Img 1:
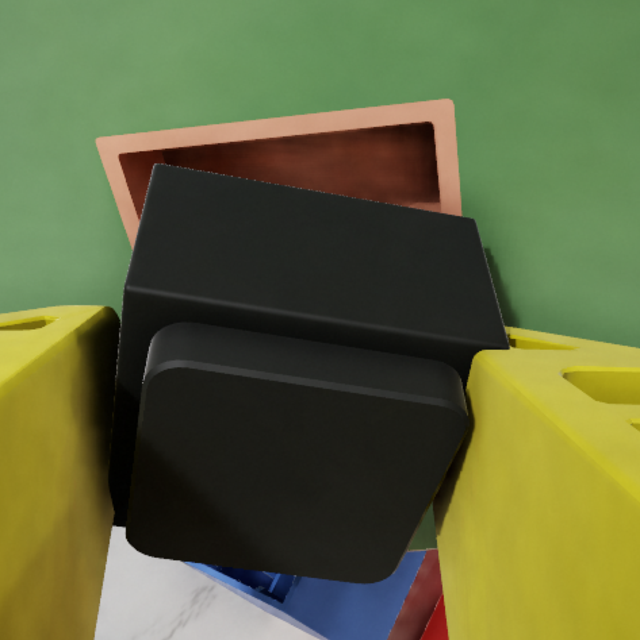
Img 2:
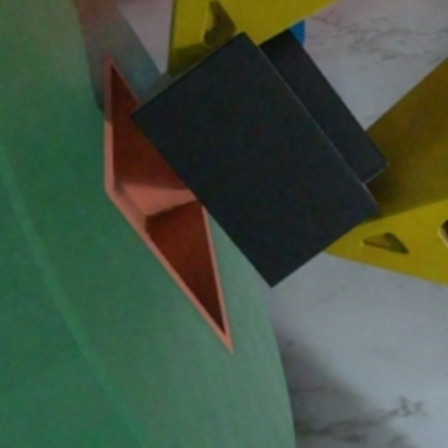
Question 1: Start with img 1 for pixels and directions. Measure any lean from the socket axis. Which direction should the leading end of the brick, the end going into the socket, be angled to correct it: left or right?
right
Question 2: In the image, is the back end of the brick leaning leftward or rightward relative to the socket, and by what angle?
Rightward, 11°
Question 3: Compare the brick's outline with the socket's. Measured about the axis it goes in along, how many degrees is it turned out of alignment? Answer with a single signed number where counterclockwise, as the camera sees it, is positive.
-23 degrees
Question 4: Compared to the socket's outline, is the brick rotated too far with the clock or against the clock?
with
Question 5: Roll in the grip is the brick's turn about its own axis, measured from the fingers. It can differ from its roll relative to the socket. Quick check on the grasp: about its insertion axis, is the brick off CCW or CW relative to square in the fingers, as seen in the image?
CW
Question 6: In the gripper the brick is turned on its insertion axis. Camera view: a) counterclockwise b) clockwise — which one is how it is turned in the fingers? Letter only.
b
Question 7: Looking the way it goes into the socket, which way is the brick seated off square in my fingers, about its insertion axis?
Clockwise
